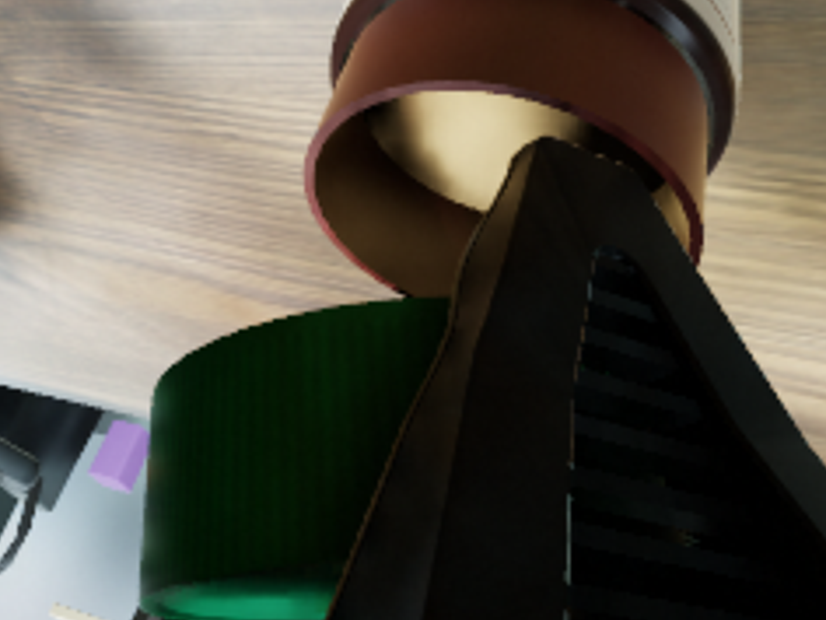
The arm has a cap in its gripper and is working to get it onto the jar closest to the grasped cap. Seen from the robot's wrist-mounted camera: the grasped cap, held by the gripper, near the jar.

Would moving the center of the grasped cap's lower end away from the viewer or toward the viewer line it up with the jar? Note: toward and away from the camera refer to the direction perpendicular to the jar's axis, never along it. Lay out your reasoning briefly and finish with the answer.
Leading end at (403, 399), jar at (489, 226)
Gap along the axis ≈ 26.3 mm
Pushed straight on, it lands at (445, 247)
Its miss has a component of 31.1 px away from the viewer
Scale that way ≈ 3.68 px/mm
Offset = 31.1 / 3.68 = 8.5 mm
Answer: toward
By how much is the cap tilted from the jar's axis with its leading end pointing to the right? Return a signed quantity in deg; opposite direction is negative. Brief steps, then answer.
Leading end at (403, 399)
10 mm back along its center line: (409, 475)
If it were straight, that would be at (383, 470)
The difference has a component of 26.8 px to the right
At about 7.69 px/mm, that's 26.8 / 7.69 = 3.5 mm
Its rear end leans asin(3.5 / 10) = 20° that way, so its leading end points to the left
Answer: -20
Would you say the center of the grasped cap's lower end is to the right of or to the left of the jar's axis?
left
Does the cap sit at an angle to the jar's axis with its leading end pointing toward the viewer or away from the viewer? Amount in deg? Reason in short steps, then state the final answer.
If it were straight, the cap would be seen about 67° from end-on
It's seen about 72° from end-on
Its rear end leans 72 - 67 = 5° away from the viewer, so its leading end points toward the viewer
Answer: toward, 5 degrees
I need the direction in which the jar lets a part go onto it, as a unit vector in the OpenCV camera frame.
[0.29, -0.74, 0.61]
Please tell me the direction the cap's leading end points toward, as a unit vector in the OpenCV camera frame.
[-0.06, -0.82, 0.57]
